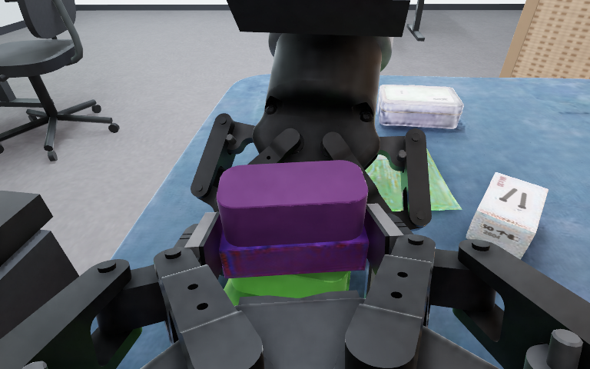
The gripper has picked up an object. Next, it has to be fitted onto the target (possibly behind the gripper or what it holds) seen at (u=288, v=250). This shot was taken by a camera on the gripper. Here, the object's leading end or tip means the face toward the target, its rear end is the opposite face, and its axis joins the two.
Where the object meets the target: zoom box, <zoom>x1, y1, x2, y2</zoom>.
<zoom>180, 80, 460, 360</zoom>
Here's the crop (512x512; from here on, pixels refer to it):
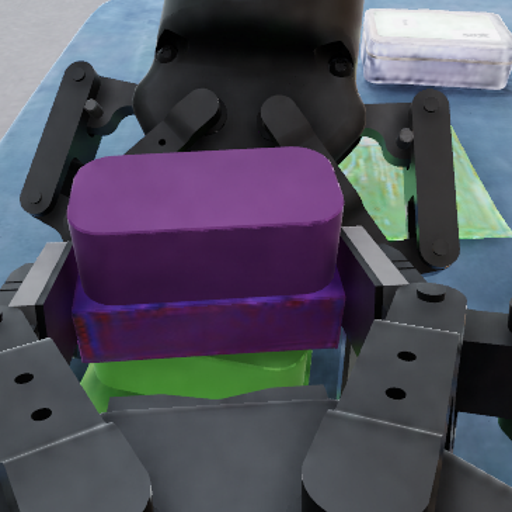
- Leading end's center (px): [208, 308]
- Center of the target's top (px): [199, 311]
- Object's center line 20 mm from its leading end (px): [206, 254]
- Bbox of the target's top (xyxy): [88, 265, 313, 368]
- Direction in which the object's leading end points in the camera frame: [0.02, 0.79, 0.62]
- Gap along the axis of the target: 2.8 mm
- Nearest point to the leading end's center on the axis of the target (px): [199, 304]
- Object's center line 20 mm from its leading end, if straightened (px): [207, 253]
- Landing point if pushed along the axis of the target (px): [208, 315]

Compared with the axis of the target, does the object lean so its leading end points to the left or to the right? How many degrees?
Right, 1°

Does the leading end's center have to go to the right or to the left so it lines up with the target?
Left

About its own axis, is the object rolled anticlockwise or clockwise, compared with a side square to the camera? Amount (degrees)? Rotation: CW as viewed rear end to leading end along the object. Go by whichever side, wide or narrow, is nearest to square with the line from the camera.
Anticlockwise, 1°

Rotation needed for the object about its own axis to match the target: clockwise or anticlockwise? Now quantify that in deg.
Clockwise, 16°

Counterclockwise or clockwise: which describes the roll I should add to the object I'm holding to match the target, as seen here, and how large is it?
Clockwise, 16°.

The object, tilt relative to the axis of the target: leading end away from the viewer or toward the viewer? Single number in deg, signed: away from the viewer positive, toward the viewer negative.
1
